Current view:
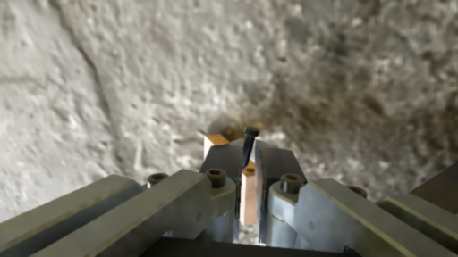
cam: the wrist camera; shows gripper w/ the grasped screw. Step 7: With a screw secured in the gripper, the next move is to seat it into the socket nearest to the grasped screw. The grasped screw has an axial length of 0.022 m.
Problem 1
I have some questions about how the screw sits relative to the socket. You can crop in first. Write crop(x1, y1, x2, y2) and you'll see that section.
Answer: crop(170, 110, 270, 210)
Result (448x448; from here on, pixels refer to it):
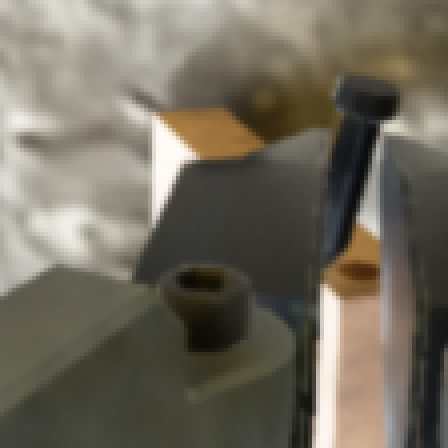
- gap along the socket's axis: 4.9 mm
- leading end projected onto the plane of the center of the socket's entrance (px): (322,305)
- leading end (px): (323,266)
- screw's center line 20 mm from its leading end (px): (366,102)
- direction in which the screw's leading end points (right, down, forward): [-0.21, 0.93, 0.30]
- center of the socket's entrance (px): (359,270)
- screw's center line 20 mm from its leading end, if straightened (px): (331,97)
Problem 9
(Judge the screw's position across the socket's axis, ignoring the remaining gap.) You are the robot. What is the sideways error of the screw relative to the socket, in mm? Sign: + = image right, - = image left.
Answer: -4.2 mm
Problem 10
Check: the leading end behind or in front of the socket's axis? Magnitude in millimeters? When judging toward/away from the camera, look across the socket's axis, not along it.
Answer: in front, 9.7 mm
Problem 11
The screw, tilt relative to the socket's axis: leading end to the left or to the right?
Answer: left
